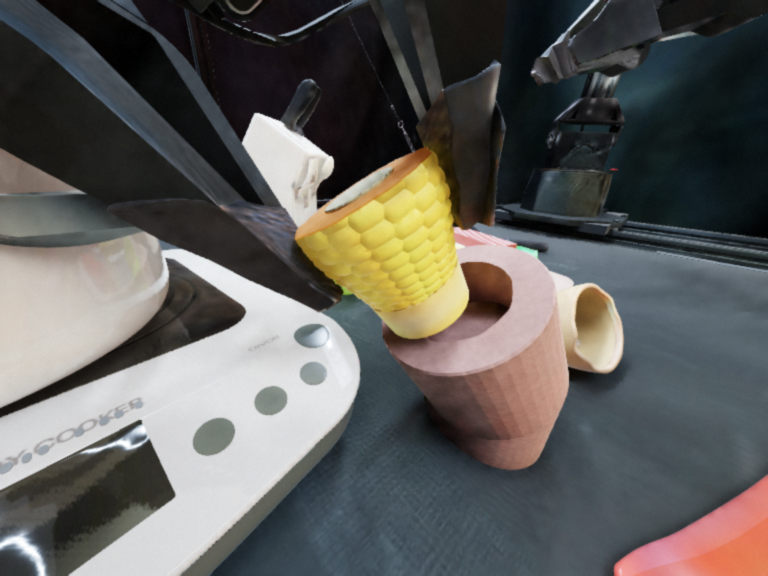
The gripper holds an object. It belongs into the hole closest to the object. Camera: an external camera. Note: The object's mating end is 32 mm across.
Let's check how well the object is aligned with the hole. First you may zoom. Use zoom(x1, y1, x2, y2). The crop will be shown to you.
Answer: zoom(280, 140, 580, 440)
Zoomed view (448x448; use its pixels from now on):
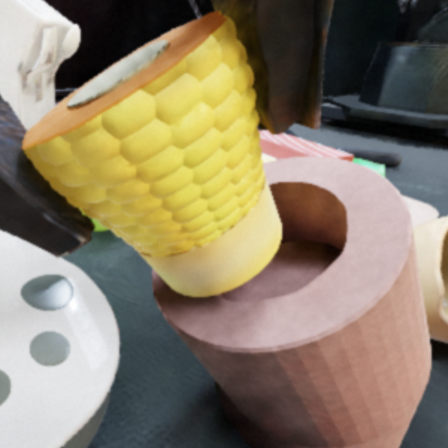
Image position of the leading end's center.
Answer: [220, 248]
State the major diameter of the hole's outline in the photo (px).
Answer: 167
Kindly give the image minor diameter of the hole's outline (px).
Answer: 110
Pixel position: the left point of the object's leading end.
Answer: [165, 277]
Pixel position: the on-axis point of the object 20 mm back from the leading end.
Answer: [174, 171]
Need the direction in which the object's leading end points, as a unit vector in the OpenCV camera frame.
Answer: [0.50, 0.74, 0.46]
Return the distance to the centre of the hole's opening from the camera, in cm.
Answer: 8.3 cm
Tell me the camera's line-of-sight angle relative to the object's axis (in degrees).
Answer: 54.1
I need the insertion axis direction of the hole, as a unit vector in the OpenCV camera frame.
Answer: [0.47, 0.70, 0.54]
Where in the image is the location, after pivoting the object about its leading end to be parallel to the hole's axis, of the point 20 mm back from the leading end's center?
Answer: [178, 174]
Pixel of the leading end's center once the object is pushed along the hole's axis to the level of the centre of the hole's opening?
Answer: [224, 255]
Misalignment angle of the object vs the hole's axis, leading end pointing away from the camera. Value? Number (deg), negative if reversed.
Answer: -5.4
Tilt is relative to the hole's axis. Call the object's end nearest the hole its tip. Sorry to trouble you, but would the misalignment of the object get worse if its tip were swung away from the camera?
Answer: No
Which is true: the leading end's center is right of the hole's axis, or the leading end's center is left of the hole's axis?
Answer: Left
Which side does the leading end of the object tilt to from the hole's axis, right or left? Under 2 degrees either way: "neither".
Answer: neither
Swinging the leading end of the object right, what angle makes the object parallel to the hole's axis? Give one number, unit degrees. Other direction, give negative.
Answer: -1.3
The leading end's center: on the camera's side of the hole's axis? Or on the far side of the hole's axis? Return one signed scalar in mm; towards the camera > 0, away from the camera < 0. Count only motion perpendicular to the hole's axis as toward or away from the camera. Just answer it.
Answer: 0.8
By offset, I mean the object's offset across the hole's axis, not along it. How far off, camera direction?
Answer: 0.8 mm too close to the camera.
